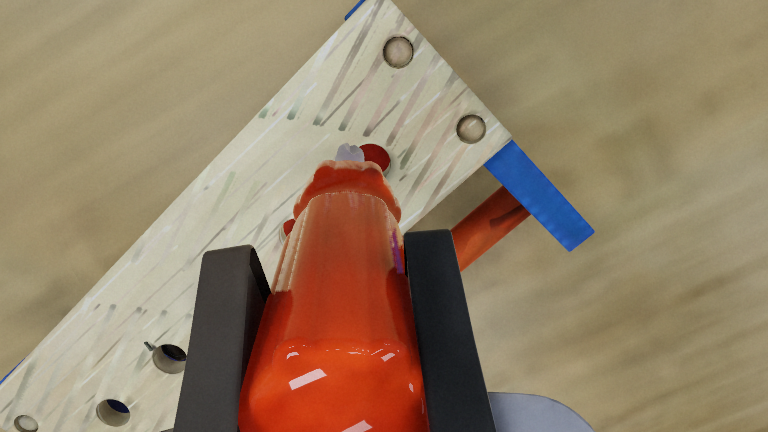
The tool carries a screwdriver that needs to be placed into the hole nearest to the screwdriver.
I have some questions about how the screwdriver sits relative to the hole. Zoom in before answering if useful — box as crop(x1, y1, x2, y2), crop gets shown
crop(250, 80, 400, 230)
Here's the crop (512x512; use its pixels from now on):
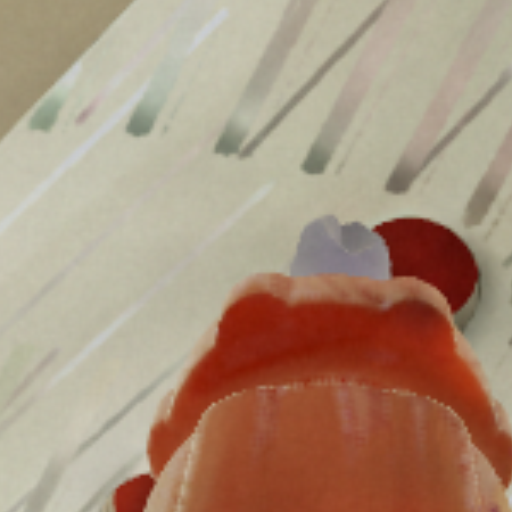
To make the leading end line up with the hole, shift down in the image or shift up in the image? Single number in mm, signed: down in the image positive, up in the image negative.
+8
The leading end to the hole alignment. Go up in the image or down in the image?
down
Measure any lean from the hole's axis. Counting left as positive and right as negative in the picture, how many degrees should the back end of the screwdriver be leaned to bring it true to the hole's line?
3.8°
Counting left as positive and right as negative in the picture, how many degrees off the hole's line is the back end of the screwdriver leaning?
-3.8°
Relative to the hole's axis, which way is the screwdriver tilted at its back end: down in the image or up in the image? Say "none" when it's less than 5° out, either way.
none
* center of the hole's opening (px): [410, 284]
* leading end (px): [337, 237]
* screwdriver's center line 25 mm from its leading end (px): [337, 307]
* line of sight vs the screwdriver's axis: 14.2°
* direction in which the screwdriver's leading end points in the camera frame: [-0.06, -0.36, 0.93]
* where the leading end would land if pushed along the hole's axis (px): [345, 211]
